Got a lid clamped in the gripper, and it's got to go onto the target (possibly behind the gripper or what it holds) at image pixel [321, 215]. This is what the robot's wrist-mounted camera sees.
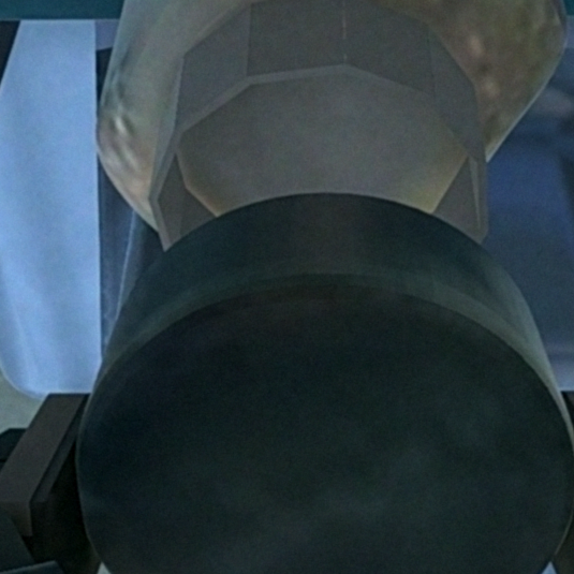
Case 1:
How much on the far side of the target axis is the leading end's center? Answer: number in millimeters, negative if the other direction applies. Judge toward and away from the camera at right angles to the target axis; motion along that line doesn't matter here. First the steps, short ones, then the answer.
Leading end at (324, 394), target at (321, 215)
Gap along the axis ≈ 38.4 mm
Pushed straight on, it lands at (323, 218)
Its miss has a component of 2.9 px to the far side
Scale that way ≈ 4.87 px/mm
Offset = 2.9 / 4.87 = 0.6 mm
Answer: 0.6
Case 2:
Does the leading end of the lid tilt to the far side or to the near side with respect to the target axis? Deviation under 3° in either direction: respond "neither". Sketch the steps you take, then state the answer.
If it were straight, the lid would be seen about 48° from end-on
It's seen about 34° from end-on
Its rear end leans 48 - 34 = 14° to the near side, so its leading end points to the far side
Answer: Far side
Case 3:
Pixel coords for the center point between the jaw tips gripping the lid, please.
(324, 461)
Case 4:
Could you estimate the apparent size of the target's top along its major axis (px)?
336 px
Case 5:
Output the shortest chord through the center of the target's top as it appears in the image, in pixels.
268 px
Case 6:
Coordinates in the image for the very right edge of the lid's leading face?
(544, 392)
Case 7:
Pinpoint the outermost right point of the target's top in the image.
(491, 213)
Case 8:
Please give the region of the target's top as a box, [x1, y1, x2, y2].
[152, 65, 488, 334]
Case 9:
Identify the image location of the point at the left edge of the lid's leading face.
(106, 397)
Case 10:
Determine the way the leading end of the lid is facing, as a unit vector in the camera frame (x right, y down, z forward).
[0.01, -0.57, 0.82]
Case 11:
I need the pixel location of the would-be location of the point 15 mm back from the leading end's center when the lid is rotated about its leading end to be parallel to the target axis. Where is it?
(325, 480)
